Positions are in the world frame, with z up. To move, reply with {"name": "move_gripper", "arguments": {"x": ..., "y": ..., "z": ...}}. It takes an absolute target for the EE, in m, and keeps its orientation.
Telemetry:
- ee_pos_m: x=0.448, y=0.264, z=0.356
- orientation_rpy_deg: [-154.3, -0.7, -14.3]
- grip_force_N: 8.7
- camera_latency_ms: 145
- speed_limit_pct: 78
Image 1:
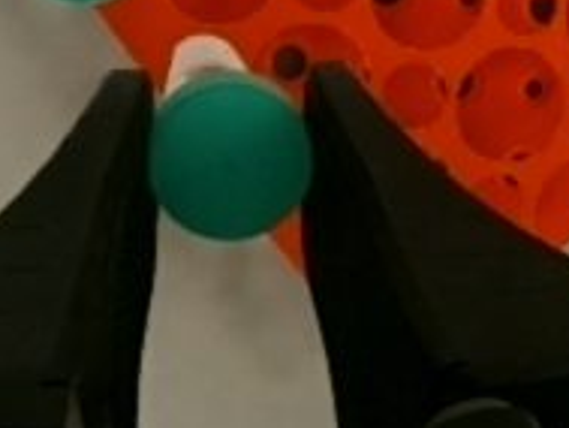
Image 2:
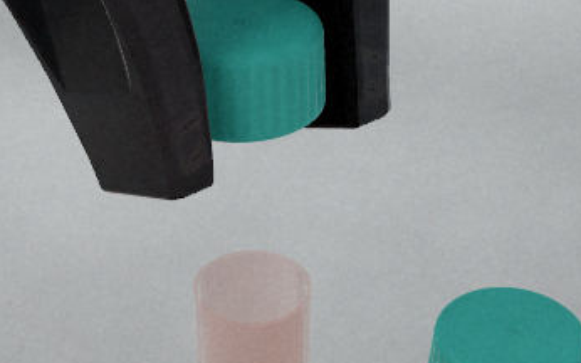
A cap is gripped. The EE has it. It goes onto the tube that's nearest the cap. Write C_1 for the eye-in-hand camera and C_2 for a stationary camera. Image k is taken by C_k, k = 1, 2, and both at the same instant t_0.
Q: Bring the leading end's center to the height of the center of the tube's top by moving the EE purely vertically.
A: {"name": "move_gripper", "arguments": {"x": 0.448, "y": 0.264, "z": 0.325}}
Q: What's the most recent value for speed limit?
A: 78%
